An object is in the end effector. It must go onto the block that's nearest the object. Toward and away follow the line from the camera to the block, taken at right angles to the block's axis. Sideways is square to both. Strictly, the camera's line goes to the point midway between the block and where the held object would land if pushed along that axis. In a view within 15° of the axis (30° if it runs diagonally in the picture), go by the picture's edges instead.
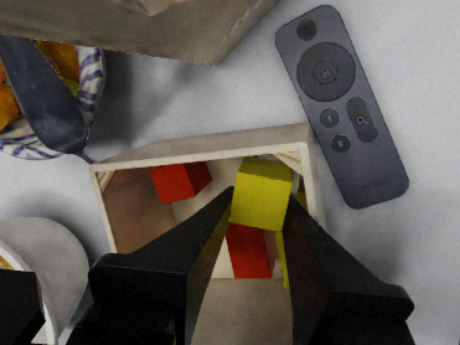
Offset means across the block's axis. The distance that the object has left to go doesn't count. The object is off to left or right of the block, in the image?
Left
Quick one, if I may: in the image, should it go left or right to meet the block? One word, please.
right
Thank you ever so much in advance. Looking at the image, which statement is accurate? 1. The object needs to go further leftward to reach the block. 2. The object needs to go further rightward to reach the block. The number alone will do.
2
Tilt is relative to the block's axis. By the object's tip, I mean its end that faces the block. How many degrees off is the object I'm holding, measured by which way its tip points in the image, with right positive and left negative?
-9.0°
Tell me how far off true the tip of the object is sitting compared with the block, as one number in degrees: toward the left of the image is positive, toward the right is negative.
9.0°
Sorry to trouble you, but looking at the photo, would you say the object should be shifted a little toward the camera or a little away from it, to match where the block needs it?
toward
